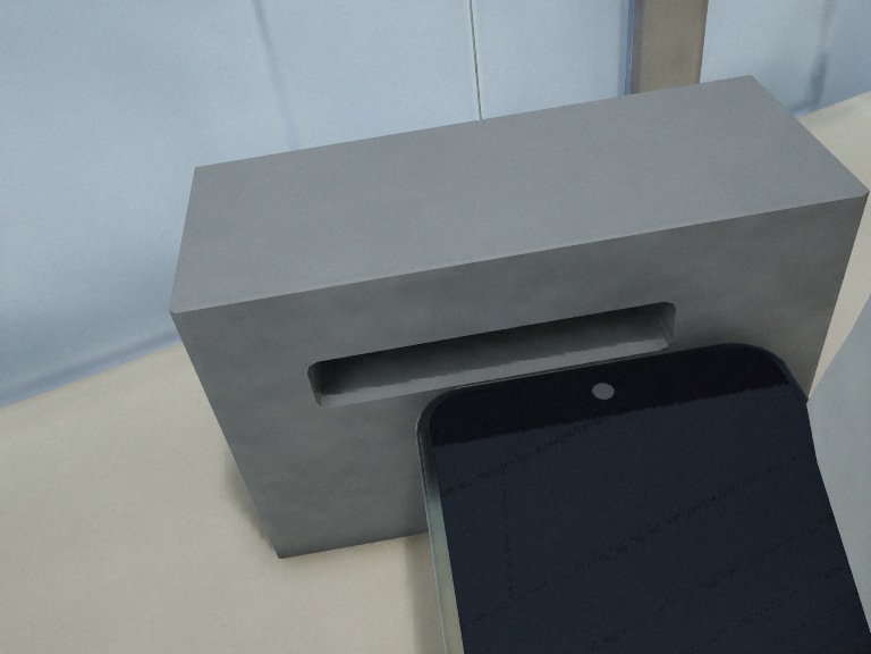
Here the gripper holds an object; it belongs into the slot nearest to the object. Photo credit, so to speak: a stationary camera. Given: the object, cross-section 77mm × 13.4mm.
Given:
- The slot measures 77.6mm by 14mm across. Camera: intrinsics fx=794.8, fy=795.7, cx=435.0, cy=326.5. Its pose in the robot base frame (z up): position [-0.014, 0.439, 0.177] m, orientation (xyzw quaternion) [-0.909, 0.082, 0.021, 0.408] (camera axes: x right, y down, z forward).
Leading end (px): [590, 380]
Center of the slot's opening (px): [493, 355]
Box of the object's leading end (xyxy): [432, 334, 749, 425]
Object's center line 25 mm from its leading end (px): [625, 476]
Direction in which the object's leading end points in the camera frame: [-0.12, -0.68, 0.72]
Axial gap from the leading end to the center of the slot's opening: 4.1 mm
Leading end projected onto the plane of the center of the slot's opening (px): [585, 367]

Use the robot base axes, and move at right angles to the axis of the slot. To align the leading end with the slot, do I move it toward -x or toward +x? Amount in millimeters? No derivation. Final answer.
19.7 mm -x

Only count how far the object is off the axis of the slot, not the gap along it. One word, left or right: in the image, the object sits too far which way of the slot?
right

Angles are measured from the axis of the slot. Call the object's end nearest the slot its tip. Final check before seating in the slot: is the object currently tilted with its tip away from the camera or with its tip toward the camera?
It is tilted with its tip 2° toward the camera.

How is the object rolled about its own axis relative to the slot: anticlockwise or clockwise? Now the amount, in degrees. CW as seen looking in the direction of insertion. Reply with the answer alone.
0 degrees

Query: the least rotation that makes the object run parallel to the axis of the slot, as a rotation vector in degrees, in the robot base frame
[-2, 0, 1]

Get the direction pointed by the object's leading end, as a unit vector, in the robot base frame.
[0.01, 1.00, 0.03]

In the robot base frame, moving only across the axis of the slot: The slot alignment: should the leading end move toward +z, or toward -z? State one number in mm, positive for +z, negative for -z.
8.3

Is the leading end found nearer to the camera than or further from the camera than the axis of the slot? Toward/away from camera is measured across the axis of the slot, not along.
Further

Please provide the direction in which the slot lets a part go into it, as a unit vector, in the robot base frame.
[0.00, 1.00, 0.00]

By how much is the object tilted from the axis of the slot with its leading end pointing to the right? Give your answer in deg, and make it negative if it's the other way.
1

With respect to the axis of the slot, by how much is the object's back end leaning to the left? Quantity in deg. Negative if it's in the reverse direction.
1
